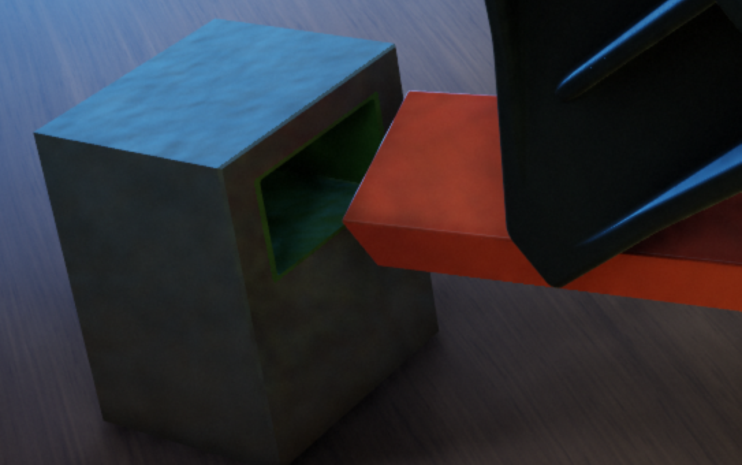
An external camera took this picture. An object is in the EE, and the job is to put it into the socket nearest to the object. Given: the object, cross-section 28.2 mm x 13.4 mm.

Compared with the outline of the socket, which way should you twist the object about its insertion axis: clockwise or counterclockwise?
Twist it clockwise.

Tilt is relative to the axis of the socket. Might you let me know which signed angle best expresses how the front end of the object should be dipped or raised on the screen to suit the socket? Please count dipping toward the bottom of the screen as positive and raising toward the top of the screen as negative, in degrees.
-4°

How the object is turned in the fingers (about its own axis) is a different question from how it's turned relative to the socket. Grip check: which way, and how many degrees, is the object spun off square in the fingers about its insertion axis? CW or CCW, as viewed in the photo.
CCW 26°

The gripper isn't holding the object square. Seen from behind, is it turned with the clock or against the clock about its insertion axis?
It's turned against the clock.

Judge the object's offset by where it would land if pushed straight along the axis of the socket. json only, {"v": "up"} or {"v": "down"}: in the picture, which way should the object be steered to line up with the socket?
{"v": "down"}

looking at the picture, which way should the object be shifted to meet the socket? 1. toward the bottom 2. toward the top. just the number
1

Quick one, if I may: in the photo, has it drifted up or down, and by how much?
Up, 3.5 mm

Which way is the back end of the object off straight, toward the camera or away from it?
Toward the camera, by 3°.

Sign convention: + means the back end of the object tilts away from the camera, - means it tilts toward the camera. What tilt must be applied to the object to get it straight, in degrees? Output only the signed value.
+3

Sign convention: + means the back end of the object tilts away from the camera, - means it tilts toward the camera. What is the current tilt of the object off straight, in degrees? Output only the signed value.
-3

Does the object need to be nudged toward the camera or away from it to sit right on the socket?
Toward it

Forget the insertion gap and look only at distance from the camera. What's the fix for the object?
Move it toward the camera.
